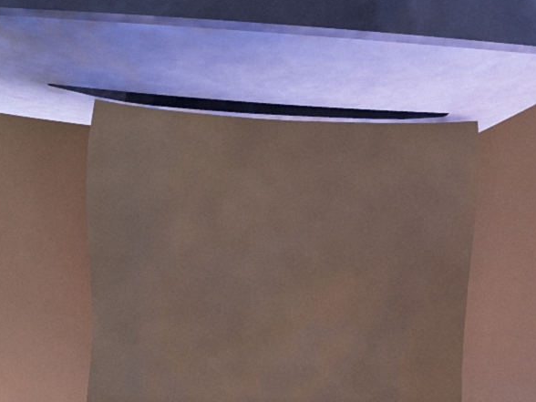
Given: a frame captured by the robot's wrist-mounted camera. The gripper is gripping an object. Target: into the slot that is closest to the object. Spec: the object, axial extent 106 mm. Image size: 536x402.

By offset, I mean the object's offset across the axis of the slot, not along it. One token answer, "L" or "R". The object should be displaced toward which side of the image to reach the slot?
L
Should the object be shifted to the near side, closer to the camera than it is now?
Yes
